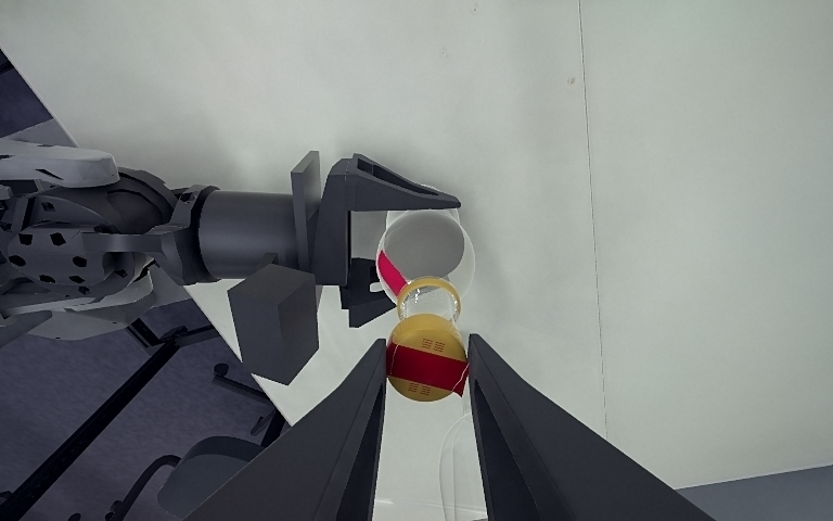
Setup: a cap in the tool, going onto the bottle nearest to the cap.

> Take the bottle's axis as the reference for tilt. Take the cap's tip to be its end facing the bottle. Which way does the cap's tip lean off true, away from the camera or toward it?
Away
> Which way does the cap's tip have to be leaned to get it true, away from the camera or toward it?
Toward
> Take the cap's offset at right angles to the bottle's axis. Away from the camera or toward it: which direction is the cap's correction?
Away from the camera.
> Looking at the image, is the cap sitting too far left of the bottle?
Yes
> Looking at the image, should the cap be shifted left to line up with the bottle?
No
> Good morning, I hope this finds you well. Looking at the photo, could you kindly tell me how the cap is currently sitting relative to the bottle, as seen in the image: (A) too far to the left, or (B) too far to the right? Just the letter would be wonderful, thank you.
A
